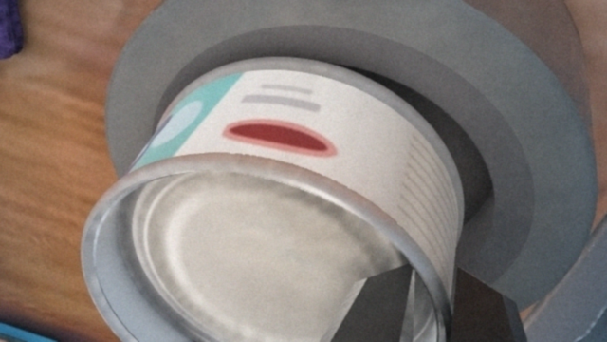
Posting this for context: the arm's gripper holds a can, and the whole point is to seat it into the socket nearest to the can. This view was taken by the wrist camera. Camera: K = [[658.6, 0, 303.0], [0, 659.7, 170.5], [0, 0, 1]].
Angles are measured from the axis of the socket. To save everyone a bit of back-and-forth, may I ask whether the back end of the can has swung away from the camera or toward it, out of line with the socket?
Toward
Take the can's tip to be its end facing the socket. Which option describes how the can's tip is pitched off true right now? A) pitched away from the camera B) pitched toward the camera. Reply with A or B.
A
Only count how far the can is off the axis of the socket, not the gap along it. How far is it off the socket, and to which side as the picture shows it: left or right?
5.8 mm to the left
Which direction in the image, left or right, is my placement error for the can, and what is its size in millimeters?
Left, 5.8 mm
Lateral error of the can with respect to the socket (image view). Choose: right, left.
Left
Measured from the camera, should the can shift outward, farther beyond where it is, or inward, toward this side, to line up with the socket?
Outward
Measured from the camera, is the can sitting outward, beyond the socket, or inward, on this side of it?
Inward
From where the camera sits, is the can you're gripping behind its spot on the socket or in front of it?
In front
